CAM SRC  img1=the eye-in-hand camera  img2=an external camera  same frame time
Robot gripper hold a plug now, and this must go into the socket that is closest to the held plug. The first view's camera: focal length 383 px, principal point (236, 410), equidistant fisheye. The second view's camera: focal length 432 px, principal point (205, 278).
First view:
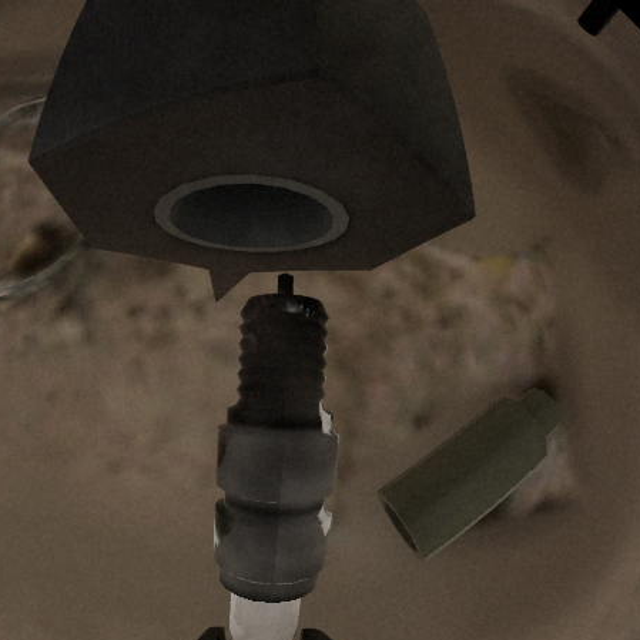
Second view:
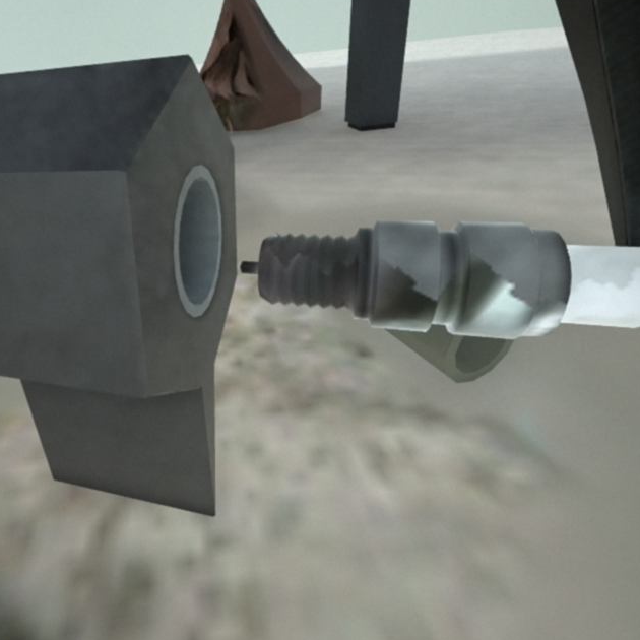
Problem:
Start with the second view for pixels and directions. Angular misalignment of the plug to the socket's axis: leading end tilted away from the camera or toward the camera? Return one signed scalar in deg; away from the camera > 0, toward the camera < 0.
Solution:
0

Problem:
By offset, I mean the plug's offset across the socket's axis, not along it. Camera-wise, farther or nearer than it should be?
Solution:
Farther

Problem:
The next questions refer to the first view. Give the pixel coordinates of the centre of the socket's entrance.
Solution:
(251, 221)

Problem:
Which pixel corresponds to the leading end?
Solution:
(285, 272)

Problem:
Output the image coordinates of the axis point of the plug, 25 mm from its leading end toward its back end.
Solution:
(278, 437)

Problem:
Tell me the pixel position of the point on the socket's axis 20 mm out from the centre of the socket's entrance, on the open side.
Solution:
(244, 367)

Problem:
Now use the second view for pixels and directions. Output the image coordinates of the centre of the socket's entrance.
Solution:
(201, 242)

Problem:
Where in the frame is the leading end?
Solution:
(239, 267)

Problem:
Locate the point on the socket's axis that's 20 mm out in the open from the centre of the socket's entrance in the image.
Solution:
(320, 245)

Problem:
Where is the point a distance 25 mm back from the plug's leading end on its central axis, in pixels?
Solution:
(381, 274)

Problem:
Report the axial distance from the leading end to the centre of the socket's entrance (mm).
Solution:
5.1

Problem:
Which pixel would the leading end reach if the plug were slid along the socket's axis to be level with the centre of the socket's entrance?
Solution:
(213, 265)

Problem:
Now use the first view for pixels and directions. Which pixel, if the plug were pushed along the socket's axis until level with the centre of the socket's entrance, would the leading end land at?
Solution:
(286, 241)

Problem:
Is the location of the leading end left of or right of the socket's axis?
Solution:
Right

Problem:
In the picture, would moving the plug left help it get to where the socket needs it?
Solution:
Yes
